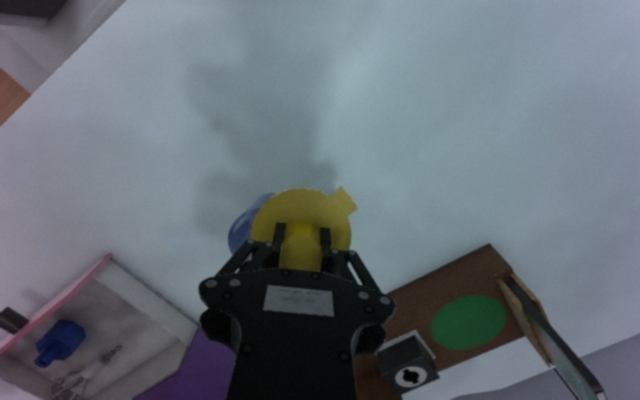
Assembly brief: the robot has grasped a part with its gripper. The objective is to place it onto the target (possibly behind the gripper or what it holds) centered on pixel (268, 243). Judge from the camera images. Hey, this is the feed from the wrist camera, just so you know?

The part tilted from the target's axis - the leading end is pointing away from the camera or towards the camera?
away

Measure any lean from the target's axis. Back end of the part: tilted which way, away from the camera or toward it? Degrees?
Toward the camera, 10°

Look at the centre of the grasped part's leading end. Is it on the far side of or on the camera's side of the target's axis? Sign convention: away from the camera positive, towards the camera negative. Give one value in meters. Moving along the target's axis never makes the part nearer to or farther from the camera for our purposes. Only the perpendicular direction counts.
-0.0335
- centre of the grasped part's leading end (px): [301, 231]
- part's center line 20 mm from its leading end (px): [301, 242]
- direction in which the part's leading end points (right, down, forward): [-0.04, -0.27, 0.96]
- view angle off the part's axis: 21 deg
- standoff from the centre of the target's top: 0.0285 m
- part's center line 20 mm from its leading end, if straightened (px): [300, 247]
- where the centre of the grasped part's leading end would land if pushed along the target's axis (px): [302, 212]
